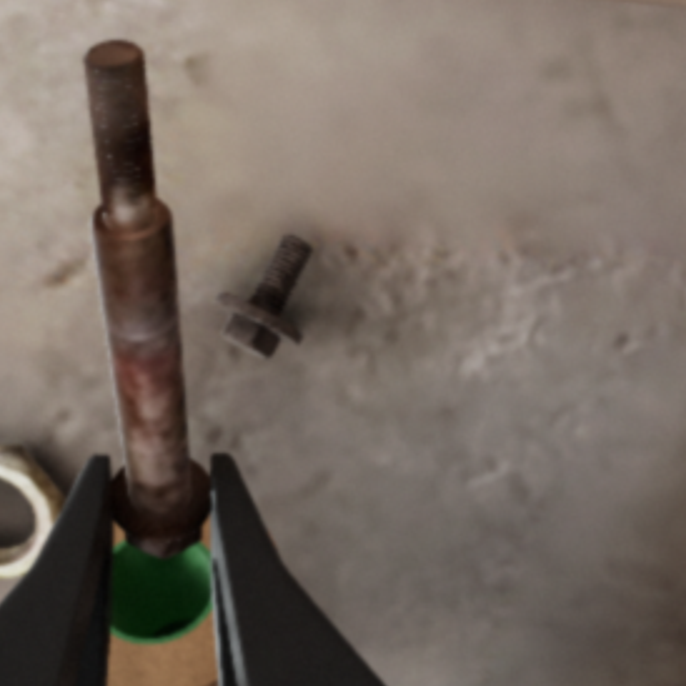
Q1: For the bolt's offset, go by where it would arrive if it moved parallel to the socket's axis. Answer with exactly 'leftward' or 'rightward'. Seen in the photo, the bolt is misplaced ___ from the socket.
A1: rightward
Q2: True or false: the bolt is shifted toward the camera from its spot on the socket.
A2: True
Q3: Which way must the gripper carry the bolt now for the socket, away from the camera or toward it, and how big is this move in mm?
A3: Away from the camera, 1.7 mm.
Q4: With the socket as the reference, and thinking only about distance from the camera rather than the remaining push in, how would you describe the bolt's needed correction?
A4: Further from the camera
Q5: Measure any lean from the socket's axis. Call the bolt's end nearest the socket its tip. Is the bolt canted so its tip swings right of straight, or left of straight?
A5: Left
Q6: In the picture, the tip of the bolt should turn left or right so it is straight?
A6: right
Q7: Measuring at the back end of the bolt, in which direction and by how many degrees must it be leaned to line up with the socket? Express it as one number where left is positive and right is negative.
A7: +7°
